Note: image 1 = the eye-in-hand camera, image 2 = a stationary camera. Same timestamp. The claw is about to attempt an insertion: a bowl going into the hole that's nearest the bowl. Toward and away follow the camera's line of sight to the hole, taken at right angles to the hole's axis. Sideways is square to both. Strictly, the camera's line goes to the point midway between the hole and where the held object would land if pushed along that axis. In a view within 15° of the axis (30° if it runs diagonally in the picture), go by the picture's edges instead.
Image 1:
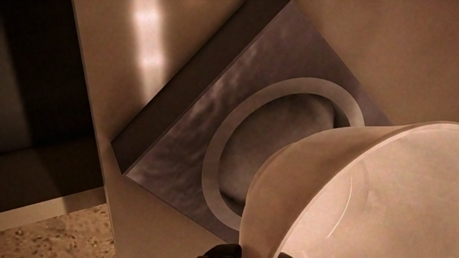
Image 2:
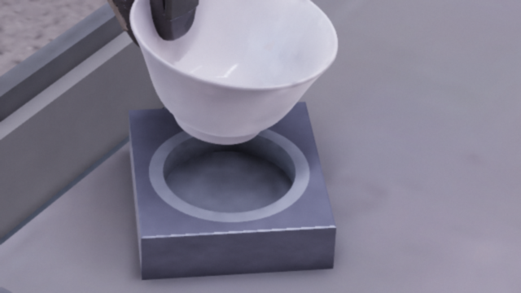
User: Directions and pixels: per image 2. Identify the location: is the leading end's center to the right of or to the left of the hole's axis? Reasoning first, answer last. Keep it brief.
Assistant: Leading end at (218, 117), hole at (229, 170)
Gap along the axis ≈ 32.7 mm
Pushed straight in, it lands at (217, 158)
Its miss has a component of 12.1 px left
Scale that way ≈ 1.59 px/mm
Offset = 12.1 / 1.59 = 7.6 mm
Answer: Left
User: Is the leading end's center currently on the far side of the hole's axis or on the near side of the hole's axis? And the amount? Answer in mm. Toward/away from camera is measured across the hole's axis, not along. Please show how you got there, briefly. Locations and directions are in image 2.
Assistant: Image 2: leading end at (218, 117), hole at (229, 170)
Image 1: leading end at (294, 192), hole at (287, 161)
Let g be the gap along the axis, d the offset away from image 2's camera, and s the offset to the right in image 2
s ≈ -7.6 mm
In image 2 it looks 32.9 mm out along the axis: 0.79 g + 0.62 d = 32.9
In image 1 it looks 13.6 mm out along the axis: 0.68 g - 0.73 d + 0.02 s = 13.6
Solving: g = 32.6 mm, d = 11.5 mm
Answer: 11.5 mm to the far side
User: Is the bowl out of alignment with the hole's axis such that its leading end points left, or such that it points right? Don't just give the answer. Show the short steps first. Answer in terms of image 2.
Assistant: Leading end at (218, 117)
50 mm back along its center line: (230, 51)
If it were straight, that would be at (219, 50)
The difference has a component of 11.1 px right
At about 1.66 px/mm, that's 11.1 / 1.66 = 6.7 mm
Its tail end leans asin(6.7 / 50) = 8° that way, so its leading end points left
Answer: Left
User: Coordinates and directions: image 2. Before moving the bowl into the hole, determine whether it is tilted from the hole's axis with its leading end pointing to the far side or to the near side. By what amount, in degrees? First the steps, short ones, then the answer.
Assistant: If it were straight, the bowl would be seen about 54° from end-on
It's seen about 54° from end-on
Its tail end leans 54 - 54 = 0°
Answer: 0°
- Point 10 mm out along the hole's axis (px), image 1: (295, 171)
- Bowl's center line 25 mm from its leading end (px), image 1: (325, 218)
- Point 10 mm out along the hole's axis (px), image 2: (229, 157)
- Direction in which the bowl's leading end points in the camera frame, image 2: [-0.16, 0.79, 0.59]
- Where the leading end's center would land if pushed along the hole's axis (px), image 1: (266, 158)
